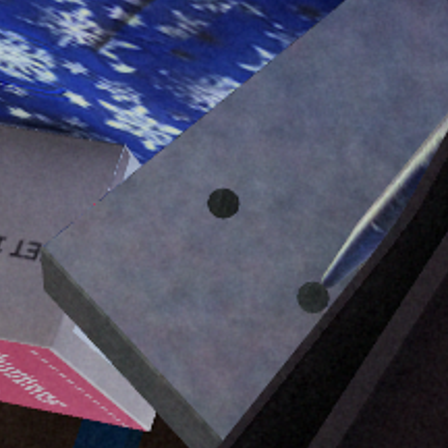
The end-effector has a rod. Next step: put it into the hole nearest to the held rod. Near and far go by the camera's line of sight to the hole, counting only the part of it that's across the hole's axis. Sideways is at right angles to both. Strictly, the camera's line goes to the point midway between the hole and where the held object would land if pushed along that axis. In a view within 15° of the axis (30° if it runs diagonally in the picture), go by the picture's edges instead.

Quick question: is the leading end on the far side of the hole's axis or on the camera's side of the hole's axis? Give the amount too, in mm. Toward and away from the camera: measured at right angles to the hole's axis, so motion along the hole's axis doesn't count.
2.4 mm to the far side
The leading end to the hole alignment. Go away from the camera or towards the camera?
towards
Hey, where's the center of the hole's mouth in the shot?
(313, 297)
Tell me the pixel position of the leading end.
(327, 283)
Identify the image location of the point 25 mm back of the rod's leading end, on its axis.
(363, 242)
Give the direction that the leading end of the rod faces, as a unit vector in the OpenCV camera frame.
[-0.29, 0.38, 0.88]
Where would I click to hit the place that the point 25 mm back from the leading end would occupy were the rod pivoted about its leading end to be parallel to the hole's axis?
(353, 239)
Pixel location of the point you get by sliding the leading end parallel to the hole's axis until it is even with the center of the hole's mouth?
(324, 287)
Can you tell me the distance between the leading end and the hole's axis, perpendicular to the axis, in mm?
2.5
